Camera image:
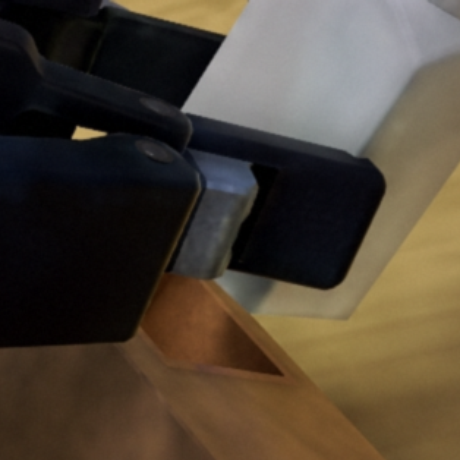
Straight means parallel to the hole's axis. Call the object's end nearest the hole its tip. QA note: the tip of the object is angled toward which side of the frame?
Right

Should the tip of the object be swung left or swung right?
It should be swung left.

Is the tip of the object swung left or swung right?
It's swung right.

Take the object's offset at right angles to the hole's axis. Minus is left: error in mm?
4.7 mm

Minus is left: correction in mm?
-4.7 mm

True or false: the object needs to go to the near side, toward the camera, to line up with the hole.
False
